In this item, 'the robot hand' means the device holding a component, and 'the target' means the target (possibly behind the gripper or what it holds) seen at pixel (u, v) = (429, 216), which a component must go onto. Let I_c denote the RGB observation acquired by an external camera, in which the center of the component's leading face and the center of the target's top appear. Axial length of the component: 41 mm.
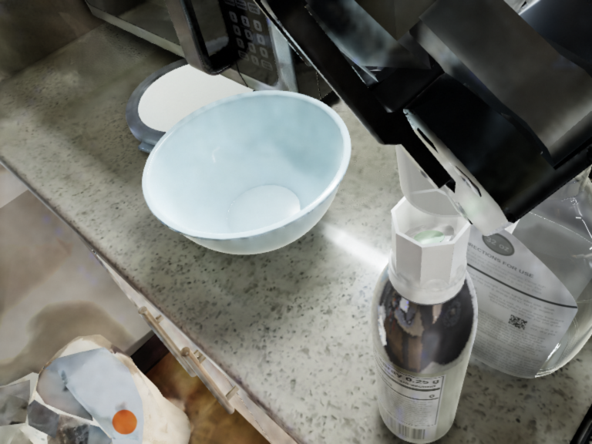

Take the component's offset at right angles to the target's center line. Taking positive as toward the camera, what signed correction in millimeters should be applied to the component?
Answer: +7.6 mm

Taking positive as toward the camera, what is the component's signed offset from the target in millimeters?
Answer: -7.6 mm

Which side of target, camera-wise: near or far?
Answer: Far.

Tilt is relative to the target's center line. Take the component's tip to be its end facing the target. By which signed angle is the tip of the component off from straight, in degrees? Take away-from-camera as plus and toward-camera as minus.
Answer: +8°

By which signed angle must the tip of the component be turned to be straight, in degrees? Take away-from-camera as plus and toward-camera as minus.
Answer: -8°

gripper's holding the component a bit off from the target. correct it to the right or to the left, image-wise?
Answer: to the left

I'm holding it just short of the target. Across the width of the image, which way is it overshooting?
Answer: To the right.

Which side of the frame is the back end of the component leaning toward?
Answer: Left
